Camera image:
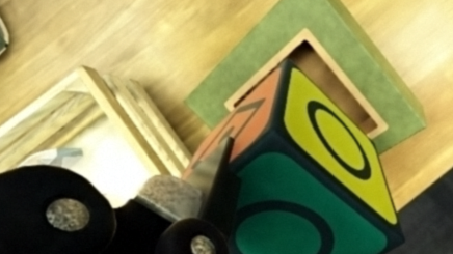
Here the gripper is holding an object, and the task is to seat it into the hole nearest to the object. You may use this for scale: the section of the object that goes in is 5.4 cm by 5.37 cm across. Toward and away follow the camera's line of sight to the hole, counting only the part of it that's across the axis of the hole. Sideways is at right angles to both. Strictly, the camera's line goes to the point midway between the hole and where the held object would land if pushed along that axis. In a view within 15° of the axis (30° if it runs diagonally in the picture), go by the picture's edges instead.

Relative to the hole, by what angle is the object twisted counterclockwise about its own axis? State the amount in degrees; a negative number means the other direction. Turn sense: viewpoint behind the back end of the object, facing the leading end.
1

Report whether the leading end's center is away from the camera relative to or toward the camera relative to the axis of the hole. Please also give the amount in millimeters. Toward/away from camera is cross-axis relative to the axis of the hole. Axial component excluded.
Toward, 2.9 mm

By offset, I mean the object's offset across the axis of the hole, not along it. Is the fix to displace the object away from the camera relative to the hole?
Yes

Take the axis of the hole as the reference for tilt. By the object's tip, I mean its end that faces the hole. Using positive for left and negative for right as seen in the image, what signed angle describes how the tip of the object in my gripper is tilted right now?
13°

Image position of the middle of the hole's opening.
[302, 115]

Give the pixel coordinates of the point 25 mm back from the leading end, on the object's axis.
[285, 177]

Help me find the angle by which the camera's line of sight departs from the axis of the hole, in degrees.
28 deg

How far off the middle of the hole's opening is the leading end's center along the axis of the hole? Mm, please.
31.9 mm

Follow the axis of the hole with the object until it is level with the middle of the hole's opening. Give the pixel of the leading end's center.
[307, 112]
